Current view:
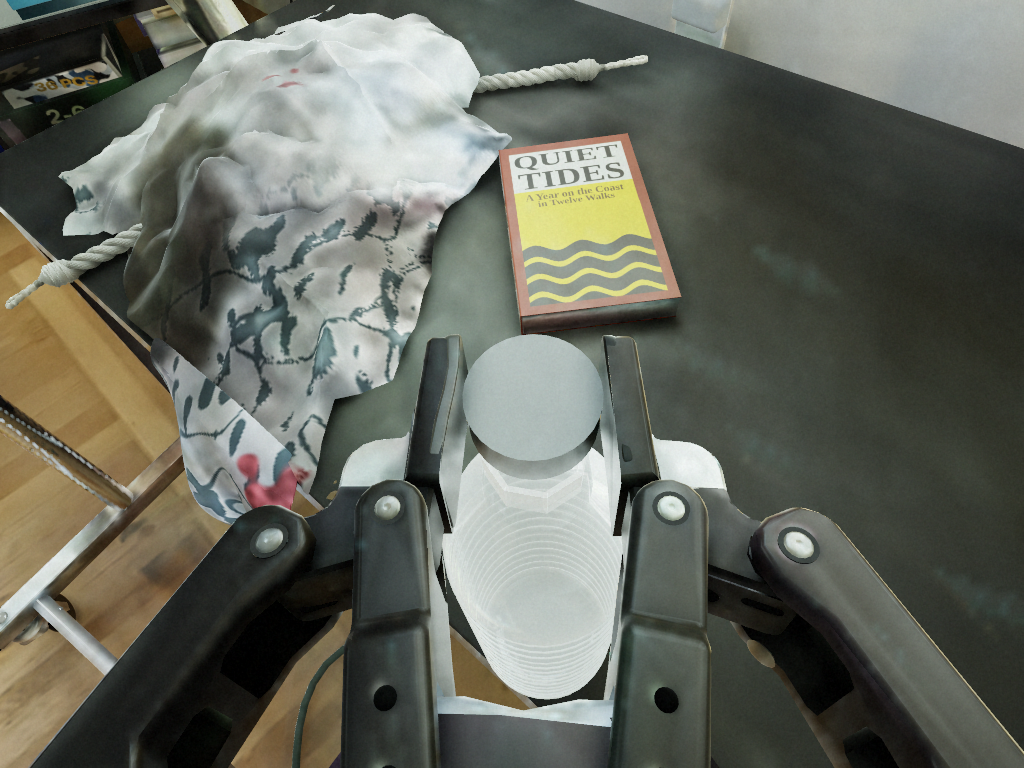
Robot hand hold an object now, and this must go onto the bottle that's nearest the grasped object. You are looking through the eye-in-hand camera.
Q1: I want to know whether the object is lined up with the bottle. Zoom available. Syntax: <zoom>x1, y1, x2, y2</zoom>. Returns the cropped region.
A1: <zoom>430, 330, 680, 580</zoom>
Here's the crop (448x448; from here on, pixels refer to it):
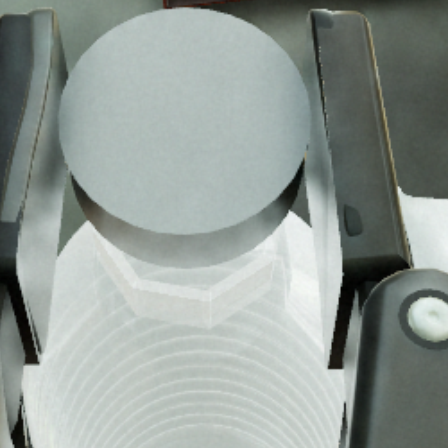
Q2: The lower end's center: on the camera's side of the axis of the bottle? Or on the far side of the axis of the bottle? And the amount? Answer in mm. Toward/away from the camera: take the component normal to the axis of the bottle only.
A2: far side, 6 mm
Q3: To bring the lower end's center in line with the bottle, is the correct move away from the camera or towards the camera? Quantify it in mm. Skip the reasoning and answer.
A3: towards, 6 mm
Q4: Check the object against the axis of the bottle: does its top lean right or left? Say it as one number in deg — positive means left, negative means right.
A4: 0
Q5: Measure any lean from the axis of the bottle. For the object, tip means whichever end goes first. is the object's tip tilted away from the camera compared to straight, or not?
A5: yes
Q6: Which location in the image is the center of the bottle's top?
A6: (188, 212)
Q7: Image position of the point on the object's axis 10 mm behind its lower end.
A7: (184, 122)
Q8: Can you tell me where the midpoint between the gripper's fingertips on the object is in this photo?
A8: (186, 59)
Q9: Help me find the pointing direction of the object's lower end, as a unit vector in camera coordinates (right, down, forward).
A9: [0.05, 0.46, 0.89]
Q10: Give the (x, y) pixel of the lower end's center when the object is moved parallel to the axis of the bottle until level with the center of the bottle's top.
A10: (186, 174)
